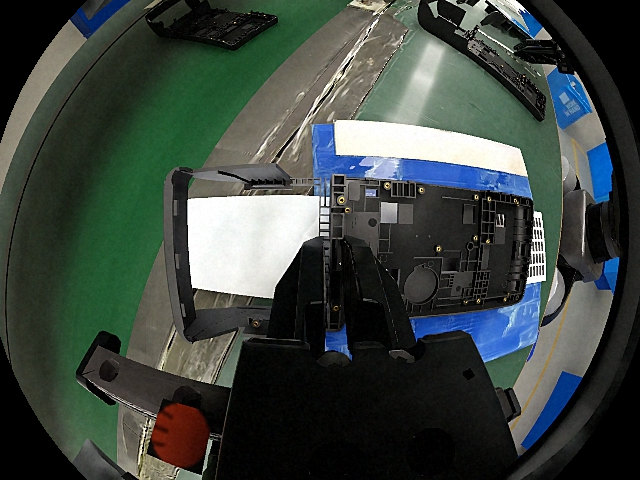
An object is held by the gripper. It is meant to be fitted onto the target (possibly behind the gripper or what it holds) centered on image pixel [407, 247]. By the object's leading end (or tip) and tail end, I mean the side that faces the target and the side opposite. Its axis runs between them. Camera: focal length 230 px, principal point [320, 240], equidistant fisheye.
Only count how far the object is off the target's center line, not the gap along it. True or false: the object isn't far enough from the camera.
True

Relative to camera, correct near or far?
Far

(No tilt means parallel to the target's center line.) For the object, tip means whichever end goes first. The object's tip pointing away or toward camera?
away

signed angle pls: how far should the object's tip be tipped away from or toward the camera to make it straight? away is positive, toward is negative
-3.4°

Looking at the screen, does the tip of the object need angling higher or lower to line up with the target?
Lower

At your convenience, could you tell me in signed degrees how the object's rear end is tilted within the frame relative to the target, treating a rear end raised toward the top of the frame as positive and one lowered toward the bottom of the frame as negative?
-13.3°

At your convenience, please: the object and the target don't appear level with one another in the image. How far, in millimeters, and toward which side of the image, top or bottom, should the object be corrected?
Toward the top, 1.3 mm
